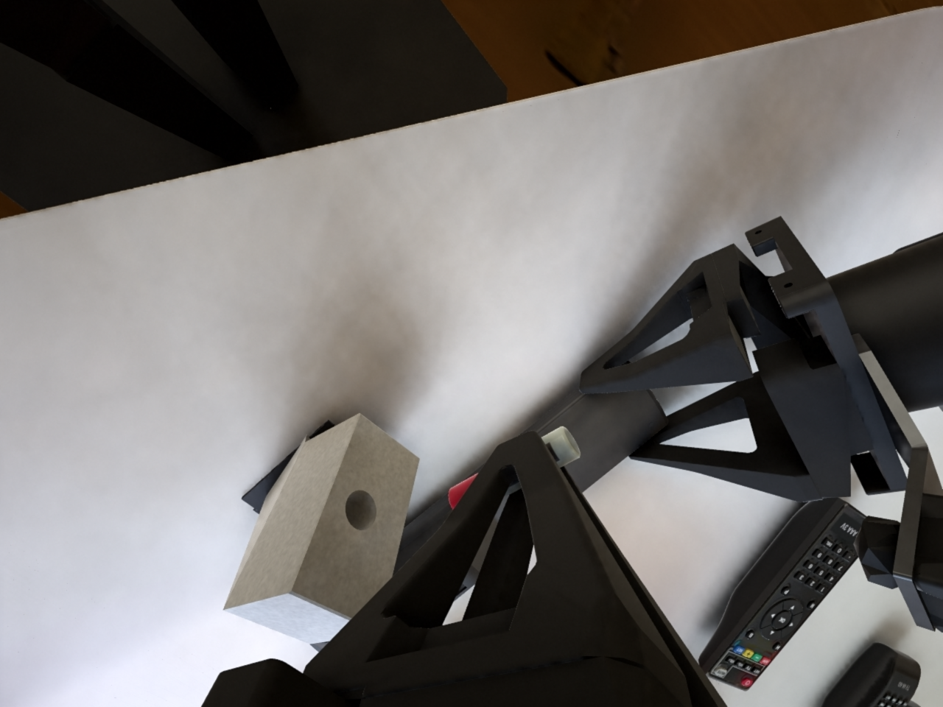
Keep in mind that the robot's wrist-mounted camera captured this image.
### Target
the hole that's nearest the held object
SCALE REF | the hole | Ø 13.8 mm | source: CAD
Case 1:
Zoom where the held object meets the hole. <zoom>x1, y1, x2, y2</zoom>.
<zoom>290, 420, 500, 630</zoom>
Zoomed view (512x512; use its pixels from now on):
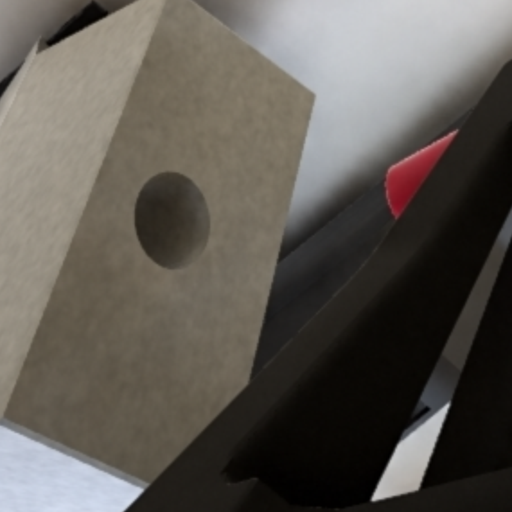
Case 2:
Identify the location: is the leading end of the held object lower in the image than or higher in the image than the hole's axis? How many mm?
8.4 mm lower
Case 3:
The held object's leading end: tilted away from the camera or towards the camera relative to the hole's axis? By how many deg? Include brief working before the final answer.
Leading end at [400, 207]
10 mm back along its center line: [460, 174]
If it were straight, that would be at [458, 188]
The difference has a component of 7.7 px away from the camera
At about 4.42 px/mm, that's 7.7 / 4.42 = 1.7 mm
Its back end leans asin(1.7 / 10) = 10° that way, so its leading end points towards the camera
Final answer: 10° towards
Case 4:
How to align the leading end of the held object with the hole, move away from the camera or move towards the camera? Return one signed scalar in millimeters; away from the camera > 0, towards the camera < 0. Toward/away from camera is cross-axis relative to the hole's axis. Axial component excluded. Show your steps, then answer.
Leading end at [400, 207], hole at [173, 219]
Gap along the axis ≈ 34.9 mm
Pushed straight in, it lands at [224, 264]
Its miss has a component of 39.0 px away from the camera
Scale that way ≈ 5.31 px/mm
Offset = 39.0 / 5.31 = 7.3 mm
Final answer: -7.3
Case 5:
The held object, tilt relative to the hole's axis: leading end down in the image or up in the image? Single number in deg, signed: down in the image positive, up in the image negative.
9
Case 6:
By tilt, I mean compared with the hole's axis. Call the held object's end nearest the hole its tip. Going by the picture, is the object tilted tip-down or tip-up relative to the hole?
tip-down
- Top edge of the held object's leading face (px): [384, 172]
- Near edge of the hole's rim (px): [135, 231]
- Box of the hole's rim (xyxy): [134, 171, 210, 269]
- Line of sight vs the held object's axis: 62°
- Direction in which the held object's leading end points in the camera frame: [-0.80, 0.53, 0.28]
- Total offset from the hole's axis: 11.2 mm
